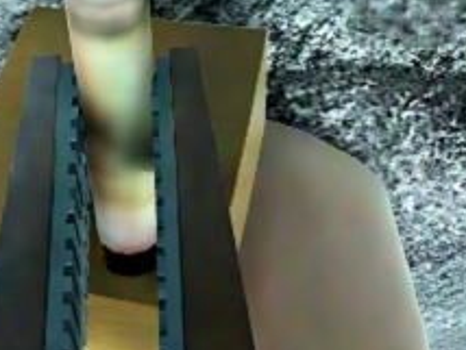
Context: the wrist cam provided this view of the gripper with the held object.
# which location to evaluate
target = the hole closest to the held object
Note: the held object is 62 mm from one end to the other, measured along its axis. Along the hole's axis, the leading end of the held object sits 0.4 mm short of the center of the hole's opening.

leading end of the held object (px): (130, 231)
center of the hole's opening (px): (132, 244)
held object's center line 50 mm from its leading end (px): (111, 44)
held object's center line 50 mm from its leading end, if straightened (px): (105, 60)
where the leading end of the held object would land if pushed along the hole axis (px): (130, 232)

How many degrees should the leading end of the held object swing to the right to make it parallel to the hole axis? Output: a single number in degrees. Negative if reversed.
1

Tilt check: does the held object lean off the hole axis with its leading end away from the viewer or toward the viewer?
toward

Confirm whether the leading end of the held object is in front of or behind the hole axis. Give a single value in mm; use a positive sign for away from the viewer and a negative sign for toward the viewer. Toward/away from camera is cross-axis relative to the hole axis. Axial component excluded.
3

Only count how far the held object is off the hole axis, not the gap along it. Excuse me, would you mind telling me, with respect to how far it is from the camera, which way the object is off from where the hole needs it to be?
Too far from the camera
